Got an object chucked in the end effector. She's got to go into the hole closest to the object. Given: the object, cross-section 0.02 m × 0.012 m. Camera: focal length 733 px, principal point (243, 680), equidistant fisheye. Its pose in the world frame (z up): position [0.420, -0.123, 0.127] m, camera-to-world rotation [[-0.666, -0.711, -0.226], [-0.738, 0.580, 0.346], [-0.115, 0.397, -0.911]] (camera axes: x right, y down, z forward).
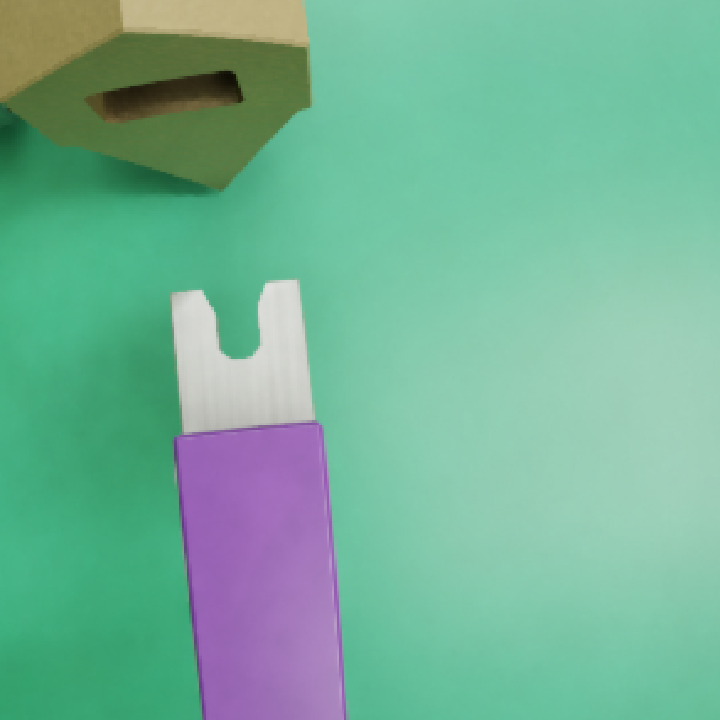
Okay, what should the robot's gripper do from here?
Swing the object's rear end 11° away from the camera, pivoting on its leading end. Turn it 3° counterclockwise, as seen from its rear end. Move the object 6.8 mm left and 5.0 mm away from the camera. Then push it straight in.
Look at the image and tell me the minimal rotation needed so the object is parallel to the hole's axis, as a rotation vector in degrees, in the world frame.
[-7, -9, -1]
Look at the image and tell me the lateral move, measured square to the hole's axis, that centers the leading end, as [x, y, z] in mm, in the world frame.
[4.4, 6.0, -3.9]
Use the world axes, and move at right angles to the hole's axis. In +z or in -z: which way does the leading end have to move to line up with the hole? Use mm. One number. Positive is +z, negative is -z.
-3.9
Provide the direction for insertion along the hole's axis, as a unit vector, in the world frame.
[0.81, -0.59, 0.00]
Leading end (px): (234, 288)
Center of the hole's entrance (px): (166, 98)
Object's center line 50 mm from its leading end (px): (269, 638)
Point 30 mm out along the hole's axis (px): (185, 278)
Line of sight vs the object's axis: 71°
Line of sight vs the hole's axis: 67°
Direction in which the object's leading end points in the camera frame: [-0.10, -0.97, -0.20]
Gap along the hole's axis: 33.1 mm
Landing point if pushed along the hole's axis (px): (211, 80)
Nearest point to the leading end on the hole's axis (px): (187, 298)
